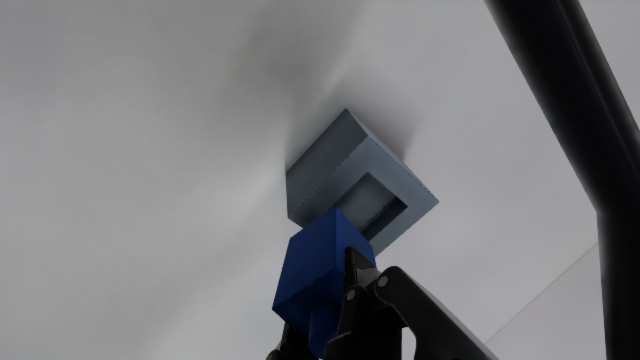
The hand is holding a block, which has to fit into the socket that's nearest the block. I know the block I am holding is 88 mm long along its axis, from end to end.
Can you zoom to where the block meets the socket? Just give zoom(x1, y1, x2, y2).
zoom(130, 50, 440, 360)
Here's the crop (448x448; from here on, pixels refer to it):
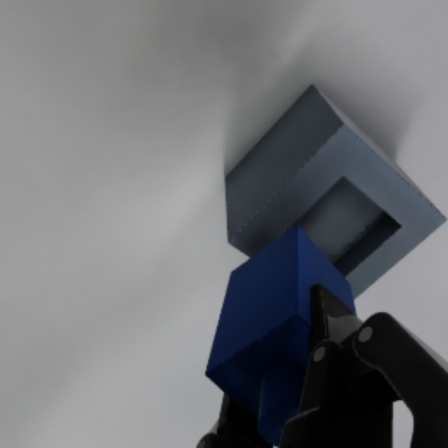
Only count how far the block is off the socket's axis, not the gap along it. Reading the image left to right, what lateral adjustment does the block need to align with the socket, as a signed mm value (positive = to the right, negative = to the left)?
+34 mm
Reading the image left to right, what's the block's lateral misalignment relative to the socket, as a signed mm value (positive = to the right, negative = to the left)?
-34 mm
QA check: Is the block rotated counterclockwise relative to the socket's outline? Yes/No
No
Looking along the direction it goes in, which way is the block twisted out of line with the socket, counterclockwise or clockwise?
It's twisted 8° clockwise out of line.
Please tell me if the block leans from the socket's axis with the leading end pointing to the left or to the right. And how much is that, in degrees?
7° right
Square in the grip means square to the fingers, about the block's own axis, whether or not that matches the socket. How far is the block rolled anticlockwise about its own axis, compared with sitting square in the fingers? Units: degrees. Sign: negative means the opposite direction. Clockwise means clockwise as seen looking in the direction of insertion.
-8
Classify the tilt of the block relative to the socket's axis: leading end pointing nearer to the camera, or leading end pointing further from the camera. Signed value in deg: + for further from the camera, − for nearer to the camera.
9
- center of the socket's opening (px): [340, 232]
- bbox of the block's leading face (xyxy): [230, 223, 350, 327]
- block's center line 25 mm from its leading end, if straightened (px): [298, 312]
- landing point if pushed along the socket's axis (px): [284, 251]
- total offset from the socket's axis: 34 mm
